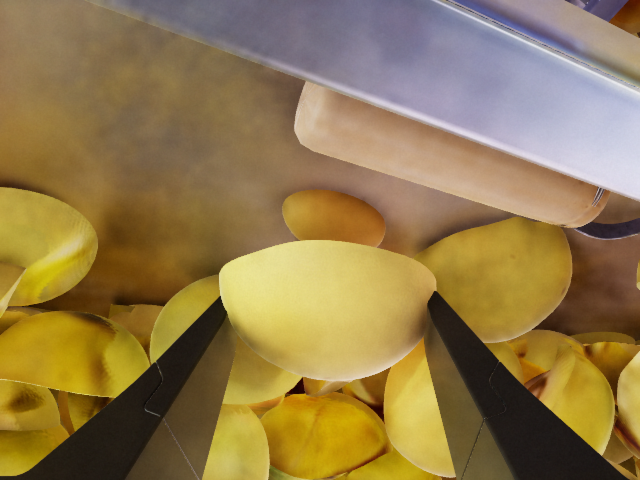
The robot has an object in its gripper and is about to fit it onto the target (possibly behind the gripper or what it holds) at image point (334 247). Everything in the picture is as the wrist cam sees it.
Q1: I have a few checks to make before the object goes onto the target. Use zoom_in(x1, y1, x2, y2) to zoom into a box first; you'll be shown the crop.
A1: zoom_in(180, 170, 480, 470)
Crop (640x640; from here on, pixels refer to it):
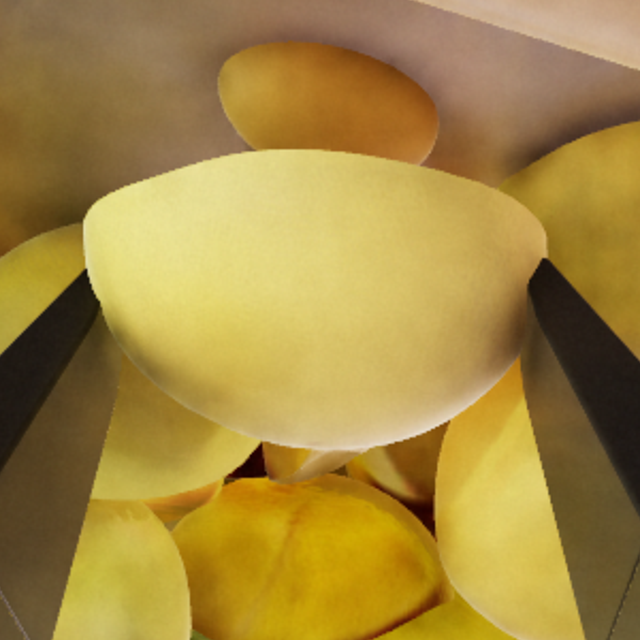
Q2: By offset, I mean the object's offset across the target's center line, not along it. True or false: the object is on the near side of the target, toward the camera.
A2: True
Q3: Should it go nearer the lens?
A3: No
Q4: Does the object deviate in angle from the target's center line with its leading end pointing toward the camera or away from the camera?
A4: Toward
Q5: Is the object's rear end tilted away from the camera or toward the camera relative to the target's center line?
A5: Away
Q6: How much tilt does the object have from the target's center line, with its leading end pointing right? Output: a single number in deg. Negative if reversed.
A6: -0.9
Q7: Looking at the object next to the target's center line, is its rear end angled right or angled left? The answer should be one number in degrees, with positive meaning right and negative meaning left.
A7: 0.9
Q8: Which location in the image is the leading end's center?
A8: (319, 245)
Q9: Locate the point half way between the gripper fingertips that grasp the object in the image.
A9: (320, 273)
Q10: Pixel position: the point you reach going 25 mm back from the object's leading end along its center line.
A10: (323, 413)
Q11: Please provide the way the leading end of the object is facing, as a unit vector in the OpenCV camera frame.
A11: [-0.01, -0.89, 0.45]
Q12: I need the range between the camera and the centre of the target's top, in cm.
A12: 17.7 cm
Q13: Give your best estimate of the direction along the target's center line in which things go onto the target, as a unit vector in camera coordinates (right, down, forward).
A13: [0.01, -0.81, 0.59]
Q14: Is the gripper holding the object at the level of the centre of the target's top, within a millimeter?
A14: No
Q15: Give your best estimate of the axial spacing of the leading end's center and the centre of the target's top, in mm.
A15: 20 mm
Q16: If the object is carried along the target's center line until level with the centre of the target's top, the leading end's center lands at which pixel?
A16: (318, 136)
